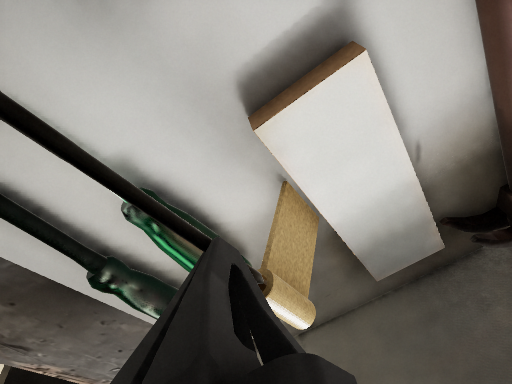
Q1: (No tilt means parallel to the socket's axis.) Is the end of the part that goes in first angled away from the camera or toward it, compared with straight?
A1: toward
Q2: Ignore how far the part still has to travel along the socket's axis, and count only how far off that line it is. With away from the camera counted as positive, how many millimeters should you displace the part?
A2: 2.4 mm
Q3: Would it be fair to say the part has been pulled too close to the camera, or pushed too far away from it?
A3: pulled
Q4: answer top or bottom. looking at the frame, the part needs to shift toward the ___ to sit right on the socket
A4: bottom
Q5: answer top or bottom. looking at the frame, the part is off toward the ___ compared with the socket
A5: top
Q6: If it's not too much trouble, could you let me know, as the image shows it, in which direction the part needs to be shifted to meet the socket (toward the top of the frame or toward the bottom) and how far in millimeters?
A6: Toward the bottom of the frame, 1.8 mm
